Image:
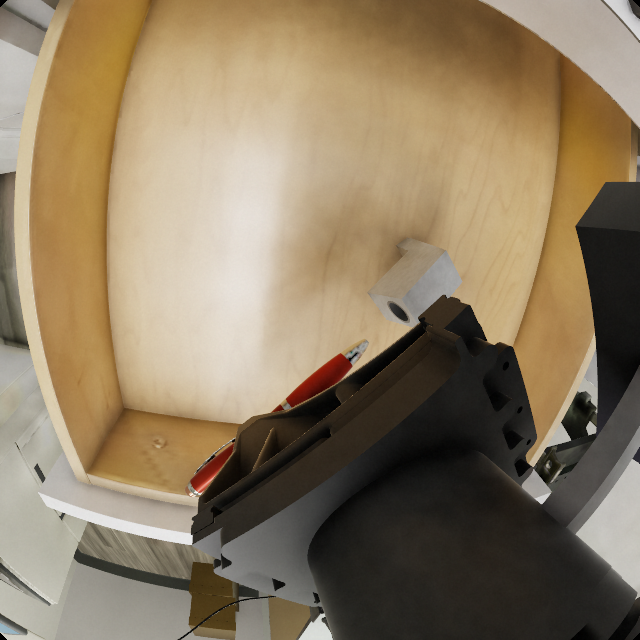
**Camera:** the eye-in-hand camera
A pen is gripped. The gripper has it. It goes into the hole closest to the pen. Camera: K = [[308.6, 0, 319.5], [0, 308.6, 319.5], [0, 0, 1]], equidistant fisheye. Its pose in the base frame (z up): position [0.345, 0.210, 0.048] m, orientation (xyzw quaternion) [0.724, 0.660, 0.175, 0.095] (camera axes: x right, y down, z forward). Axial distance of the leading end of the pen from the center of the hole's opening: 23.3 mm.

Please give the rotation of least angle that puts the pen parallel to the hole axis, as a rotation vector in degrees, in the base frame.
[-3, -1, 2]

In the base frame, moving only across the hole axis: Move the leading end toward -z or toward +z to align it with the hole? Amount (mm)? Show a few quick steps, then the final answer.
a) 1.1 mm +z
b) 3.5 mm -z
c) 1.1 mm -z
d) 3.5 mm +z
Move to the right ≈ 1.6 mm, along [0.62, 0.61, 0.49]
Move away from the viewer ≈ -3.4 mm, along [0.58, 0.06, -0.81]
z: 1.6 × 0.49 + -3.4 × -0.81 = 3.5 mm
Final answer: d

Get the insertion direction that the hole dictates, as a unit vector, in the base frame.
[-0.52, 0.79, -0.32]

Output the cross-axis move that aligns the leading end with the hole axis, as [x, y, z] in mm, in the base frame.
[-1.0, 0.8, 3.6]

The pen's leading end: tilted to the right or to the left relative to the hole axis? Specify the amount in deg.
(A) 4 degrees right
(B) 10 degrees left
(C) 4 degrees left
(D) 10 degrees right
A

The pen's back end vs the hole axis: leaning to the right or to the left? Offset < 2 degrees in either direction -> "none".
Left
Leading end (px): (367, 341)
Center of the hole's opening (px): (398, 312)
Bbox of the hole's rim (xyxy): [389, 303, 407, 321]
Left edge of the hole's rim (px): (389, 303)
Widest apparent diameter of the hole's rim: 24 px
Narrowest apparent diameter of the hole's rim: 9 px
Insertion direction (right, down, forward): [0.71, -0.69, 0.17]
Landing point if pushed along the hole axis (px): (394, 311)
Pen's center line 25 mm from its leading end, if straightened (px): (334, 374)
